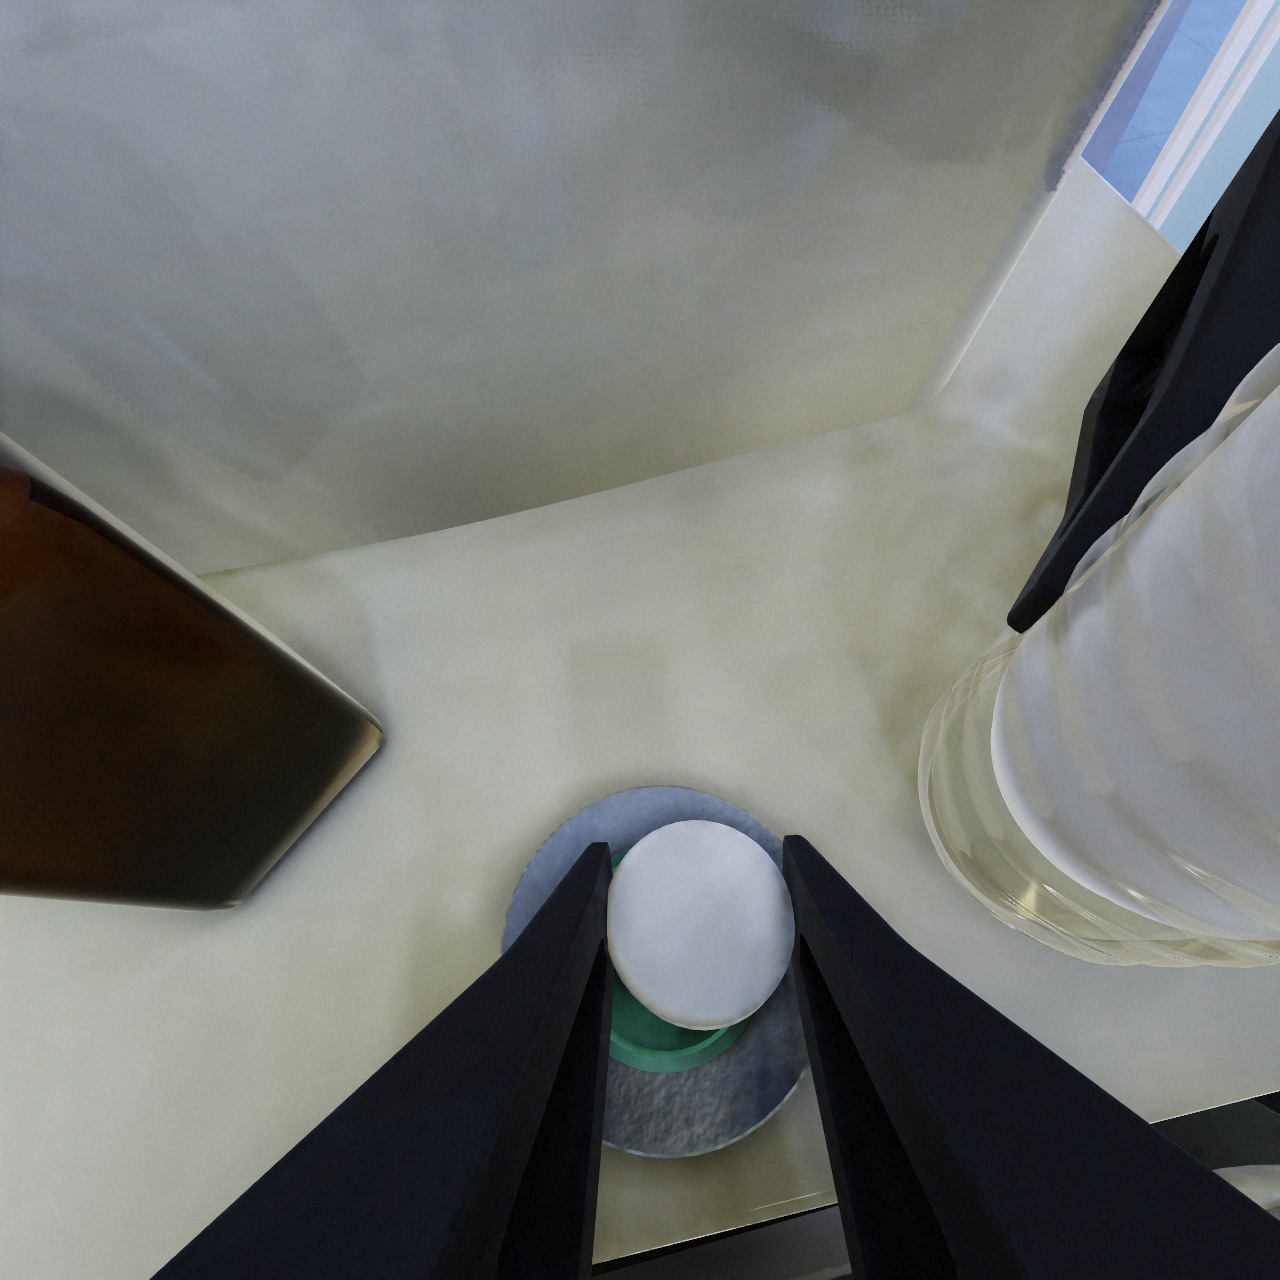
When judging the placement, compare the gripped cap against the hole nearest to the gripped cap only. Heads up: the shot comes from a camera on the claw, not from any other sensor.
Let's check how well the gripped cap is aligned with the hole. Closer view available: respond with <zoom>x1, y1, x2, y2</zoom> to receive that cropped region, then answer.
<zoom>470, 620, 890, 1040</zoom>
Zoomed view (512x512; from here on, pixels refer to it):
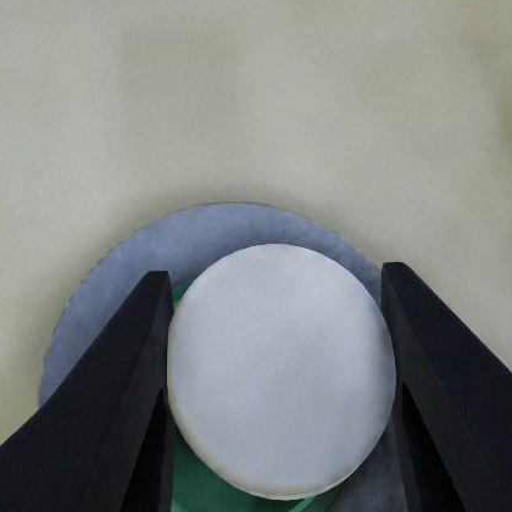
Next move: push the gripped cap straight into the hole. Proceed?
No. Tilt the gripped cap's tail end 6° down in the image, pivoting on its leading end. Move the gripped cap 7.0 mm left and 3.3 mm down in the image. Then push it straight in.
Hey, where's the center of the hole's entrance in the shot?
(232, 401)
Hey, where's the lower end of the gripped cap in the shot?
(279, 375)
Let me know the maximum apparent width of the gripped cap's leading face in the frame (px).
232
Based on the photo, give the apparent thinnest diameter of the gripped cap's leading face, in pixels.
211
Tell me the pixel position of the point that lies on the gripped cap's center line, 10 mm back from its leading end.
(278, 364)
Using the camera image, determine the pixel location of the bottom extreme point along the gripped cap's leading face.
(284, 500)
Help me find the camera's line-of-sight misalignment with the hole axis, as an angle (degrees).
3
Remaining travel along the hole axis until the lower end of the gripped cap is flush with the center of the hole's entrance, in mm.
Can't tell exactly when looking along the axis: about 2 to 15 mm. A side view would help.
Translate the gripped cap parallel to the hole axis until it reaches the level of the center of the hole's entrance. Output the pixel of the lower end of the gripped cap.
(279, 376)
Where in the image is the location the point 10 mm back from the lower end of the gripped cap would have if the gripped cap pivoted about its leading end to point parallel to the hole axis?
(279, 372)
